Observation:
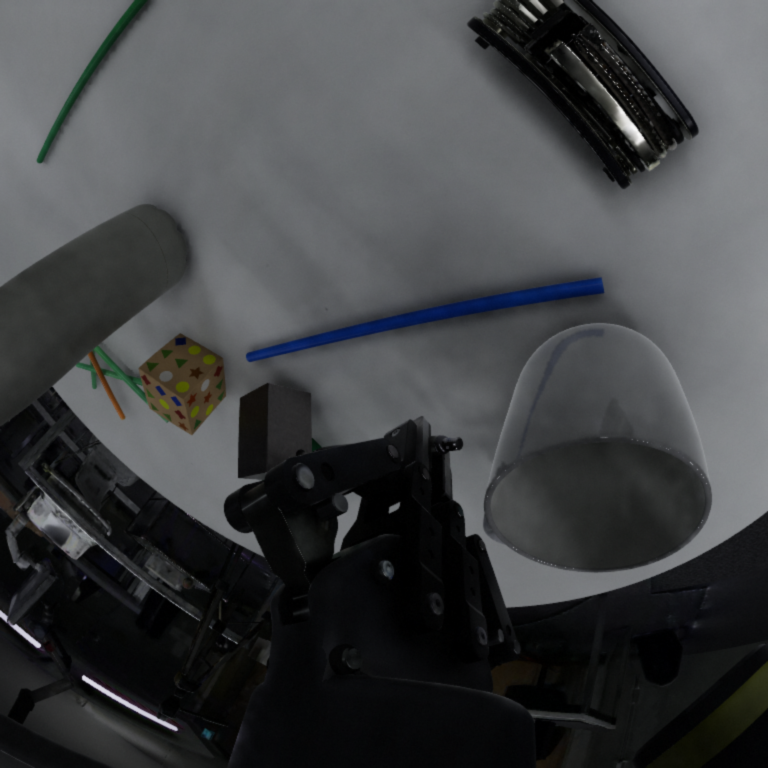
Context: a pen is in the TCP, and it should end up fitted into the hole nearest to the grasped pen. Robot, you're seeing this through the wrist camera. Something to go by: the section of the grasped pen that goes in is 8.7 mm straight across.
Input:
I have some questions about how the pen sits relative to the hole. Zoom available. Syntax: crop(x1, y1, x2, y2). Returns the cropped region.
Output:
crop(270, 400, 370, 500)
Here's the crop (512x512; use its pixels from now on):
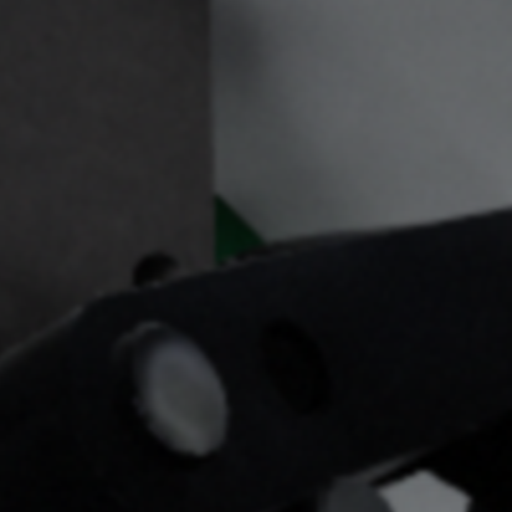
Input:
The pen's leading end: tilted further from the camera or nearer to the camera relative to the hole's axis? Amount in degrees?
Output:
Unclear from this view: probably between 11 deg nearer and 22 deg further. I'd look again from closer, or from another side.
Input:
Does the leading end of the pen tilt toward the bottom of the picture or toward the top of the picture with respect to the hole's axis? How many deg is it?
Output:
Unclear from this view: somewhere between 28 deg up and 5 deg down. A closer look or another angle would help.
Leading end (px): [227, 270]
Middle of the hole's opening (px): [161, 287]
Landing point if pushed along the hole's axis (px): [172, 283]
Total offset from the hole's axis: 2.0 mm
